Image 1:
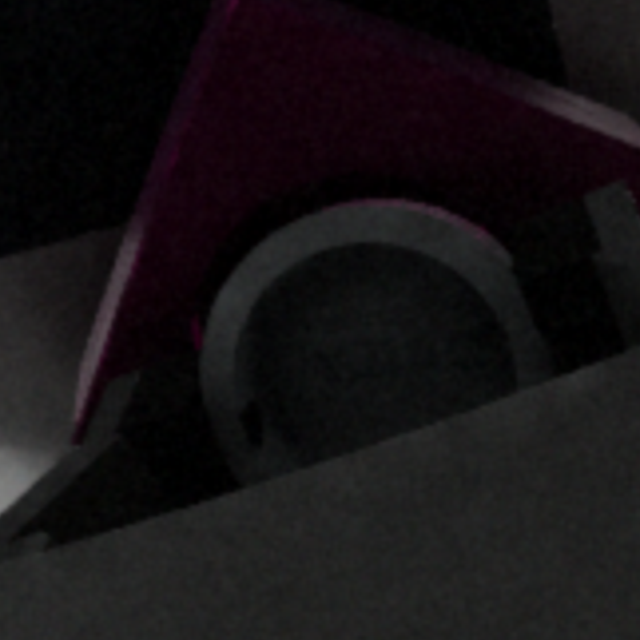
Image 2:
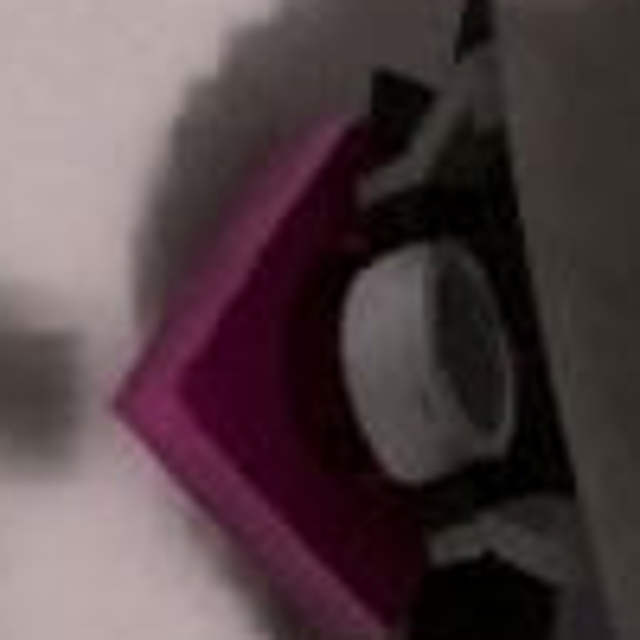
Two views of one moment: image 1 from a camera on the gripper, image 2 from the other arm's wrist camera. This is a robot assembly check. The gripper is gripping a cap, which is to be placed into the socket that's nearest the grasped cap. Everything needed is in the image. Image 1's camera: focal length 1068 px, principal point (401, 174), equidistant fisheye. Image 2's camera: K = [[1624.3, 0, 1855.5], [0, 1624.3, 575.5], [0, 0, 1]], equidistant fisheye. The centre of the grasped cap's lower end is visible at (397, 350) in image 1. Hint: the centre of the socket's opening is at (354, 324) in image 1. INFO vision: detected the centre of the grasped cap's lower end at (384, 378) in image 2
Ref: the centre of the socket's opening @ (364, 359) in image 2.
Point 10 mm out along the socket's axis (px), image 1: (366, 363)
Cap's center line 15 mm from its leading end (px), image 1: (377, 378)
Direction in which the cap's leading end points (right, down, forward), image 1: [0.15, -0.05, 0.99]
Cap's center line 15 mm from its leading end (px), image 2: (453, 353)
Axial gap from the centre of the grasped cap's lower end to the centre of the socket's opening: 0.76 cm
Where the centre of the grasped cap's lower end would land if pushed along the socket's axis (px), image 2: (359, 382)
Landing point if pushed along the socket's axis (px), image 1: (387, 322)
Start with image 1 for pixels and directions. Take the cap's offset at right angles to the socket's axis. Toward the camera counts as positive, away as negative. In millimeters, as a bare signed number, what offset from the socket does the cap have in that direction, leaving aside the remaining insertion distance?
-1.2
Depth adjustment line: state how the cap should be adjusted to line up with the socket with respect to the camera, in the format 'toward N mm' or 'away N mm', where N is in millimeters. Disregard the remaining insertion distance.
toward 1.2 mm
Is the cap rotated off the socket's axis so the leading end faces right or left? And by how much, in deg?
Right, 12.9°
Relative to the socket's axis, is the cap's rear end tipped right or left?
Left
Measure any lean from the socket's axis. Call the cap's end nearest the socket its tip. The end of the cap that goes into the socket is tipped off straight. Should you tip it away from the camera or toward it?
toward
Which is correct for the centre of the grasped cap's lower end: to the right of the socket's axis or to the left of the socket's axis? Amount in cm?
Right, 0.42 cm
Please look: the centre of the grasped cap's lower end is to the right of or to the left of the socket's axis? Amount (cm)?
Right, 0.42 cm
